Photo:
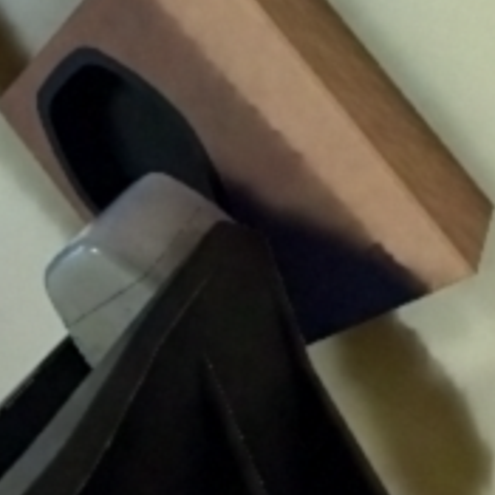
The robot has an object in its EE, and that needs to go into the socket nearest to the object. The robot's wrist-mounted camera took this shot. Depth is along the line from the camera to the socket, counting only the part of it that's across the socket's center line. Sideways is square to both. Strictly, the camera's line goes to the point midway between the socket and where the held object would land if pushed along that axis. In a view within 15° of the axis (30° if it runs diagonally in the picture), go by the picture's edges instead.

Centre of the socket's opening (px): [130, 164]
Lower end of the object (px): [200, 267]
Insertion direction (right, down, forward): [0.52, -0.35, 0.78]
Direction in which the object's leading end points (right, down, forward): [0.46, -0.39, 0.79]
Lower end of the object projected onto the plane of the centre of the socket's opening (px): [224, 241]

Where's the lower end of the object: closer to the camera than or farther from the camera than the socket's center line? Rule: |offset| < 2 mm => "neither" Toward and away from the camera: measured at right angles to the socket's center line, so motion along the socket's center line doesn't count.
Closer

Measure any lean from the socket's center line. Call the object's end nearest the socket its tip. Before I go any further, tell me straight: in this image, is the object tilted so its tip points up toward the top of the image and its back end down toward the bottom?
Yes

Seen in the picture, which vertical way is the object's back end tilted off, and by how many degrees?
Down, 4°
